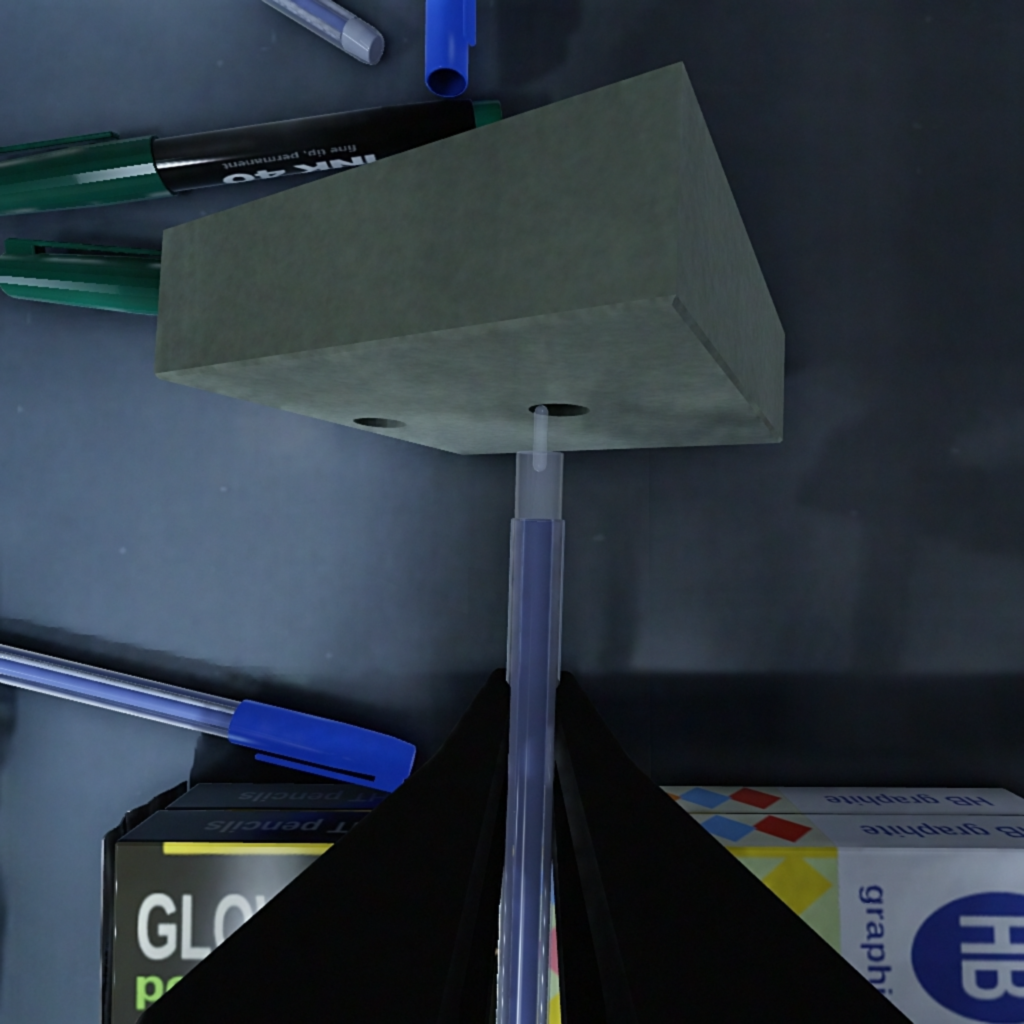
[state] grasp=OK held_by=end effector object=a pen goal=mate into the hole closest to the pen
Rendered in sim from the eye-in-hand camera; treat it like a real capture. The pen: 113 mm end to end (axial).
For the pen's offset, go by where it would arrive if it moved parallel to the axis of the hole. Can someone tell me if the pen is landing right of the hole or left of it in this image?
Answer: It's landing left of it.
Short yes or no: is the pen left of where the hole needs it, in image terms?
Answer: Yes
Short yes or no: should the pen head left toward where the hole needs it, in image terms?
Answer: No
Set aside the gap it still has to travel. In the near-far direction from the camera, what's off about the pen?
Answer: It's too near the camera.
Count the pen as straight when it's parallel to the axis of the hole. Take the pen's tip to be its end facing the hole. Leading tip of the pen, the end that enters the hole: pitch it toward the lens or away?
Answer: Away
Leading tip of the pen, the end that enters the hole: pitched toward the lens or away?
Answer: Toward the lens
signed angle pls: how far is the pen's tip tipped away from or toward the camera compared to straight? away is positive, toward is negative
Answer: -3°
